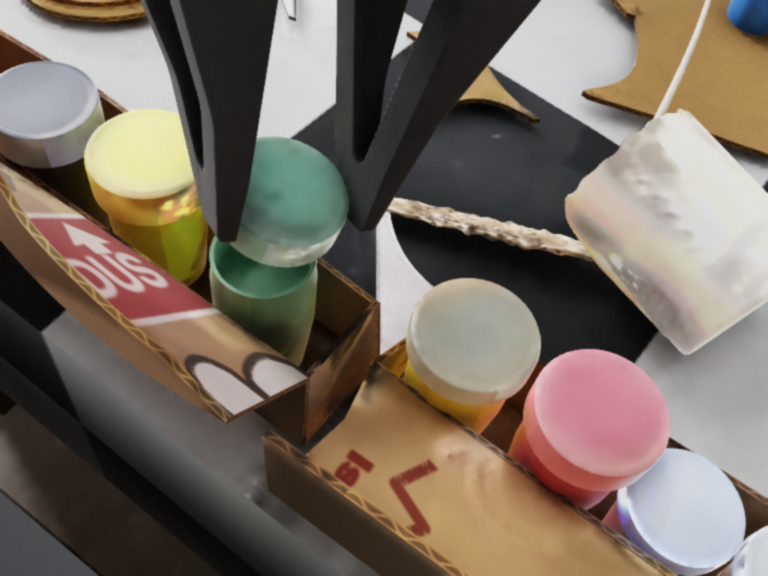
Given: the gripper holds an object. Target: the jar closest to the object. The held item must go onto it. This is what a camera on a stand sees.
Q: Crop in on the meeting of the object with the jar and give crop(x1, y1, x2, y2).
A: crop(130, 70, 400, 340)
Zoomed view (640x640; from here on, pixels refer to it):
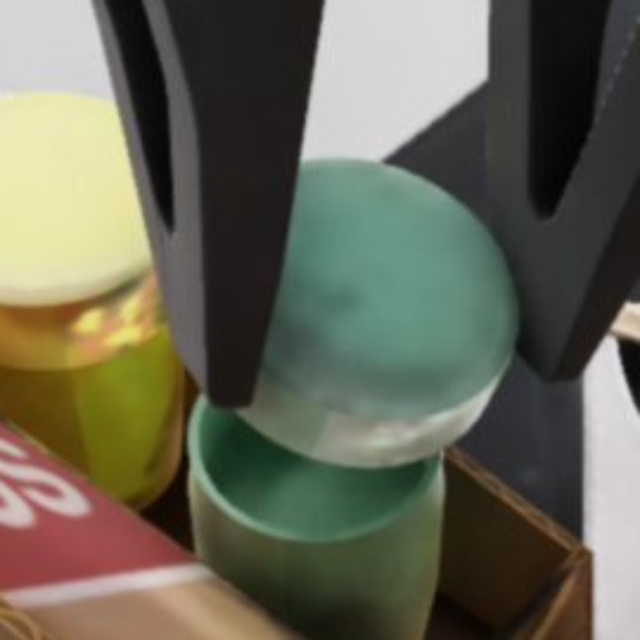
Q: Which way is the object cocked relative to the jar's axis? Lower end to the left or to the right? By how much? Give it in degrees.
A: left, 13.3°
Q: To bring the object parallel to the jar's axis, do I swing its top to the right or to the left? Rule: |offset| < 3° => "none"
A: left
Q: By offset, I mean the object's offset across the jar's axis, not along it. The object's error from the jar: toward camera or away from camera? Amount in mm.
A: Away from camera, 7 mm.
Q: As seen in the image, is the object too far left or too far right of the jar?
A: Too far right
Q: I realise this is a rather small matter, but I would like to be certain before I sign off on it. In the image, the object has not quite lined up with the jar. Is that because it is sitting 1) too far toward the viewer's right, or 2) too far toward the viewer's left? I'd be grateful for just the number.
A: 1
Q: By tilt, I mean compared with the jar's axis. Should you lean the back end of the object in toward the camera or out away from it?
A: away
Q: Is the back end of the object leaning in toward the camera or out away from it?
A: toward
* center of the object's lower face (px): (346, 334)
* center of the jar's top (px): (316, 435)
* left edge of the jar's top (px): (186, 435)
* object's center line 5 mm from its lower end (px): (358, 306)
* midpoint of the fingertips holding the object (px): (379, 372)
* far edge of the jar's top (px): (315, 334)
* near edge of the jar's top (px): (317, 542)
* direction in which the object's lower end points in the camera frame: [-0.34, 0.47, 0.81]
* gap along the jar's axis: 7 mm
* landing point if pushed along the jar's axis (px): (346, 379)
